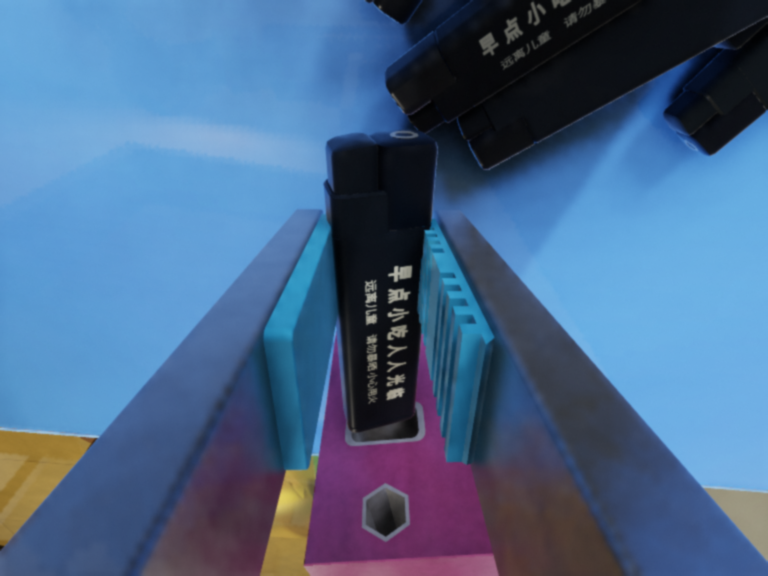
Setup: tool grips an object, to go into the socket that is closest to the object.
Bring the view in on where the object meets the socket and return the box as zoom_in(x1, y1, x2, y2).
zoom_in(170, 160, 540, 530)
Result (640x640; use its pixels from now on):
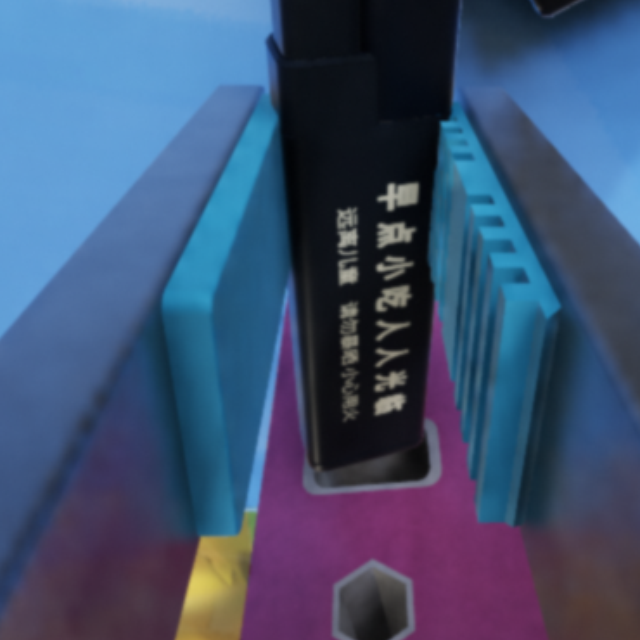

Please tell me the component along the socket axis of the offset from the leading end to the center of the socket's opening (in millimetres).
10

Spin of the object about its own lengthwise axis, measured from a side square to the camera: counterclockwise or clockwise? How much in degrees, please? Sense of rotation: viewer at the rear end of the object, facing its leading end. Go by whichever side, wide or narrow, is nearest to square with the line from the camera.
16° counterclockwise

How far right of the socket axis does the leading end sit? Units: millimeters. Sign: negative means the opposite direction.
-1

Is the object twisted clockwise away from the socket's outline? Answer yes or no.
No

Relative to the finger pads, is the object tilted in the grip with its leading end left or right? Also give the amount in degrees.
0°

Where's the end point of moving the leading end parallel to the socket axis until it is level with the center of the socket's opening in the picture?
[368, 468]

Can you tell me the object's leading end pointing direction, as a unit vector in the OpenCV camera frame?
[-0.01, 0.81, 0.58]

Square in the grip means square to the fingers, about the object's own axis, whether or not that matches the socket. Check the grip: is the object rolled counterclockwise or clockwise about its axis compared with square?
counterclockwise

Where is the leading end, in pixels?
[361, 435]

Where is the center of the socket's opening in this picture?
[371, 454]

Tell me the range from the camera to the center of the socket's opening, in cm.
12.7 cm

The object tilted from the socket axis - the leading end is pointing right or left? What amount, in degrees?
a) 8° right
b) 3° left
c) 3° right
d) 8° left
d

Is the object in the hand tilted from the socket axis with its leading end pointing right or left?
left

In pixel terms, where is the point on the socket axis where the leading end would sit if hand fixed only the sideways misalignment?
[364, 422]

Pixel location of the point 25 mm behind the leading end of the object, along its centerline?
[361, 332]

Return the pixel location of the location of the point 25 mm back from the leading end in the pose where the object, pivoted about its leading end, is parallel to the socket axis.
[338, 336]

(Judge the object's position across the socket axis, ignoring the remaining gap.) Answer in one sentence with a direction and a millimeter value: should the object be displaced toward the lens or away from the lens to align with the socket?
It should be displaced 3 mm away from the lens.

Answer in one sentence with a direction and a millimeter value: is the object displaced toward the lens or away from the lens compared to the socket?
It is displaced 3 mm toward the lens.

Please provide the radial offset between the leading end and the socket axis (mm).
3
